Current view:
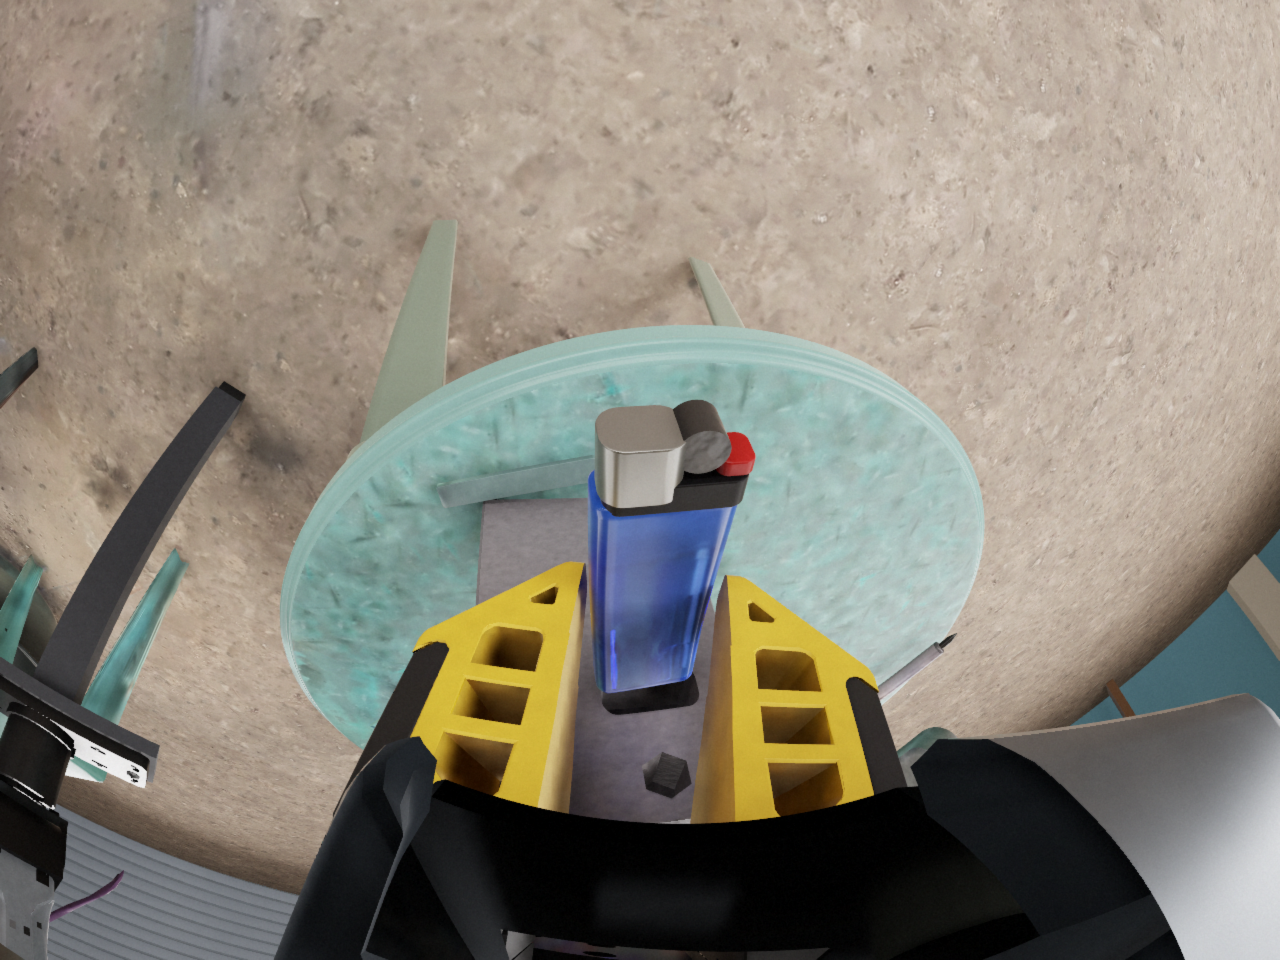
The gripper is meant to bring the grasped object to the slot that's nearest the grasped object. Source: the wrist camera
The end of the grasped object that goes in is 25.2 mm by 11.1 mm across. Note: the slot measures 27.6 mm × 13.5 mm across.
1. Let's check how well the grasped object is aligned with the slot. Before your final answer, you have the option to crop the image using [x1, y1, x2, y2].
[460, 170, 1030, 740]
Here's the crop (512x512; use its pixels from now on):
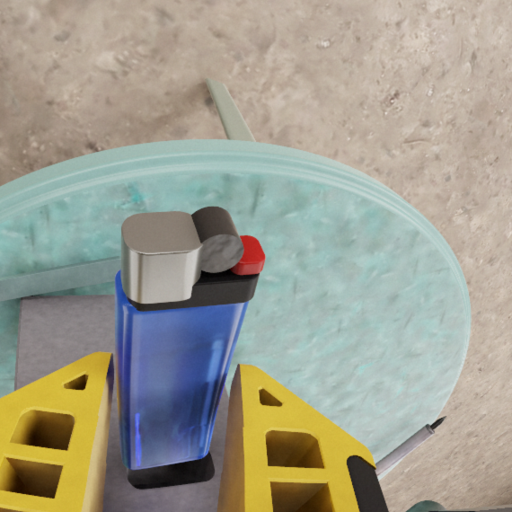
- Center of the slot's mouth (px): (170, 468)
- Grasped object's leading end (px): (164, 449)
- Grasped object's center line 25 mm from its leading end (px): (171, 404)
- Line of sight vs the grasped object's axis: 26°
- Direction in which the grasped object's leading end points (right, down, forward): [-0.06, 0.71, 0.70]
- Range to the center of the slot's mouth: 16.1 cm
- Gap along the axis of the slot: 0.0151 m
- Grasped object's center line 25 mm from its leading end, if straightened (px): (174, 394)
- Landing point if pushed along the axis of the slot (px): (159, 475)
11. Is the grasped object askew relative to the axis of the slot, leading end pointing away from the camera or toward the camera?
Away
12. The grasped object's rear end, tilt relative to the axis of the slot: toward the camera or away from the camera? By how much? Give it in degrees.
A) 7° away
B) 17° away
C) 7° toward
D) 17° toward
C
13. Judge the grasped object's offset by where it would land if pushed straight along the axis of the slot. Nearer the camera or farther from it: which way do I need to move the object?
Farther from it.
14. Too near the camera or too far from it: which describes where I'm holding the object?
Too near the camera.
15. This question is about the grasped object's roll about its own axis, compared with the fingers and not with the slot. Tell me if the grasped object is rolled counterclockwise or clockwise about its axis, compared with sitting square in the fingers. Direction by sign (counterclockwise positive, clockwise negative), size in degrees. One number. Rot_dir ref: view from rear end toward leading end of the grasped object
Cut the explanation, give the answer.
14
